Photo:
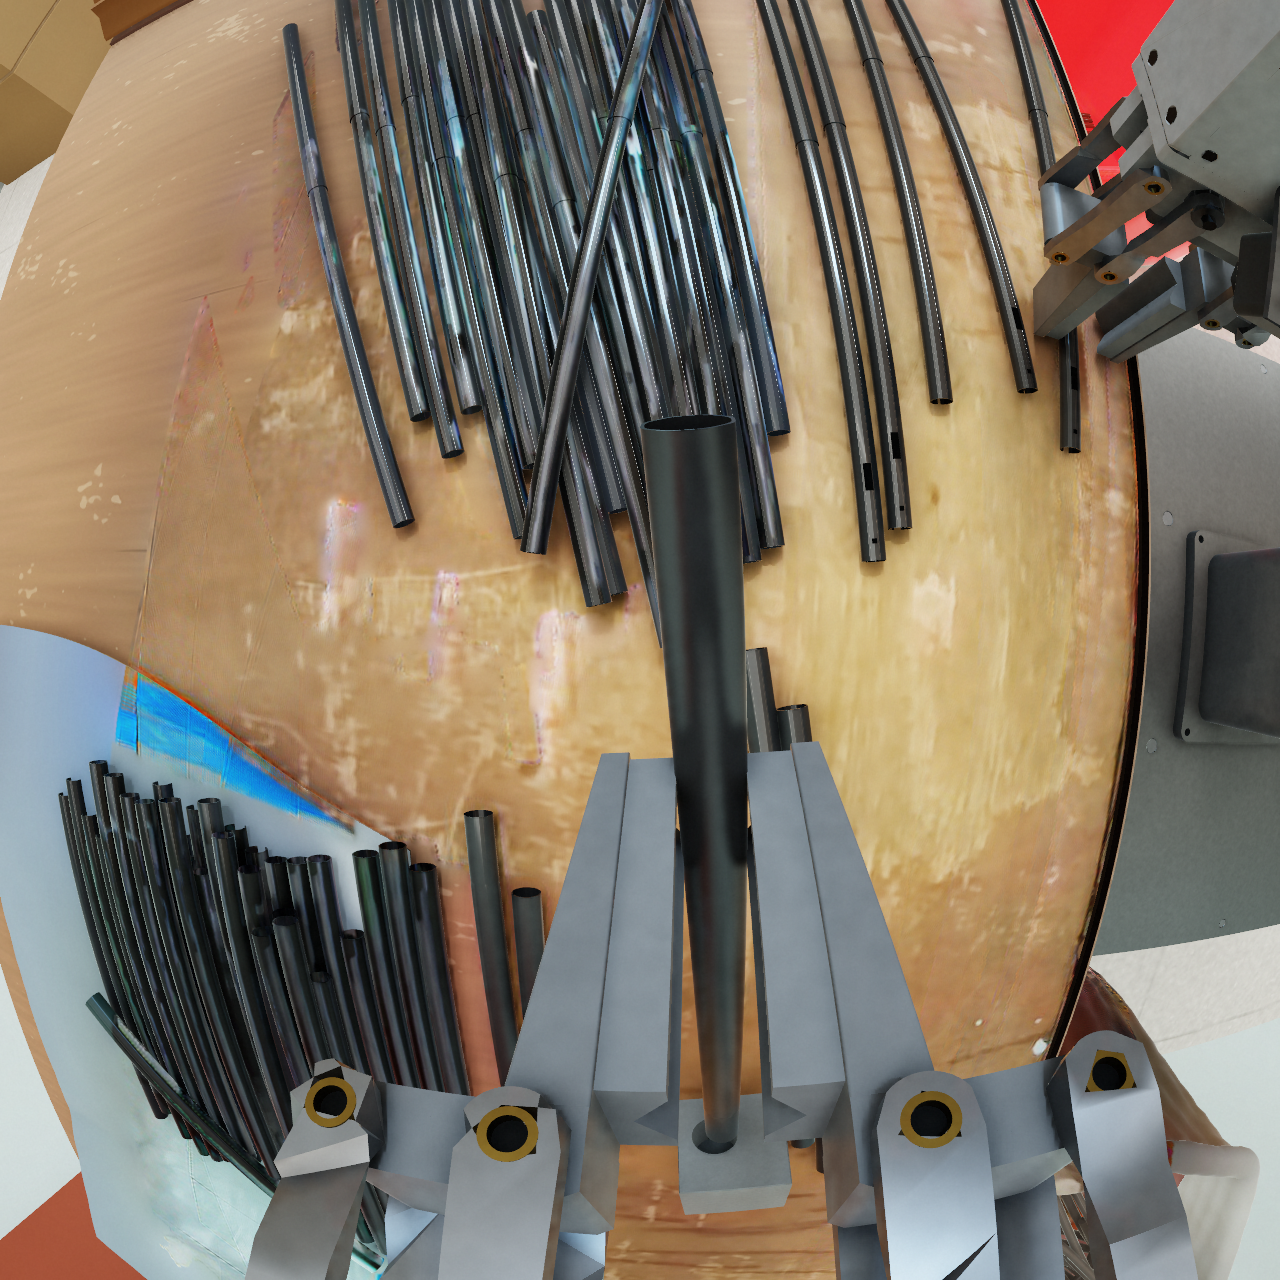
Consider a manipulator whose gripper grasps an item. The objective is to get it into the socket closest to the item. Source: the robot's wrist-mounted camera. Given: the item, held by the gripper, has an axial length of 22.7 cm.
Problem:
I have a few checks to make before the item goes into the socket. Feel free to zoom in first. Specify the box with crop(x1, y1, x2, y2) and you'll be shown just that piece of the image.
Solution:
crop(660, 1060, 780, 1180)
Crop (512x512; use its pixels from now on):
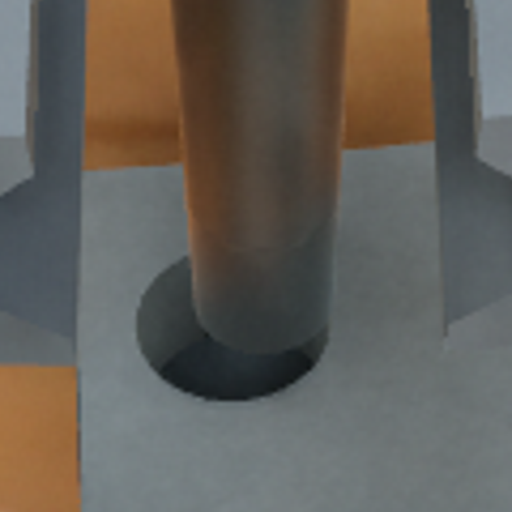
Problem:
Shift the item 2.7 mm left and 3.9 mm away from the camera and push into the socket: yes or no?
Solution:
Yes. It's already straight, so go ahead.
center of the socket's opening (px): [233, 322]
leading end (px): [264, 300]
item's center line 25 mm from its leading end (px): [263, 205]
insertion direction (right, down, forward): [0.11, 0.88, 0.47]
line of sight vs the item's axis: 18.1 degrees
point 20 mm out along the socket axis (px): [229, 253]
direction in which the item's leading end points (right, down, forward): [0.10, 0.87, 0.48]
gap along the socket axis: 17.8 mm
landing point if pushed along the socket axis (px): [266, 359]
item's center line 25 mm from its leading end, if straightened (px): [261, 202]
